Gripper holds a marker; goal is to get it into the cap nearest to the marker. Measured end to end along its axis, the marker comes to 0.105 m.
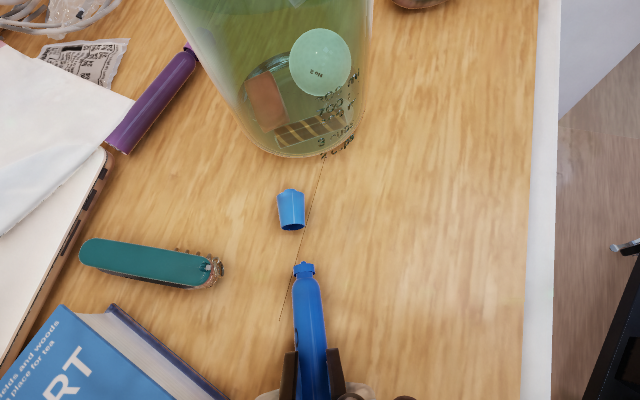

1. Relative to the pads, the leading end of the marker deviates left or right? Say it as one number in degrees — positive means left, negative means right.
1

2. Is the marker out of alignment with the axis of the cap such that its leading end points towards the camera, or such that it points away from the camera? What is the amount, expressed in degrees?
away, 7°

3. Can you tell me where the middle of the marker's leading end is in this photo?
(303, 261)

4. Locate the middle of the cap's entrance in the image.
(293, 227)

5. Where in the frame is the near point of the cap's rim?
(292, 223)

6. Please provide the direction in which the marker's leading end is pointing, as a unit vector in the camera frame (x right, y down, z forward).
[-0.12, -0.88, 0.46]

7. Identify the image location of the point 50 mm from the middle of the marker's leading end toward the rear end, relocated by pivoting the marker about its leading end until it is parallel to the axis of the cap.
(311, 350)

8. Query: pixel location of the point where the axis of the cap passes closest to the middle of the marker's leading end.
(296, 261)

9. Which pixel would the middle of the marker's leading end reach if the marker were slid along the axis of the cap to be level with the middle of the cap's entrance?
(299, 226)
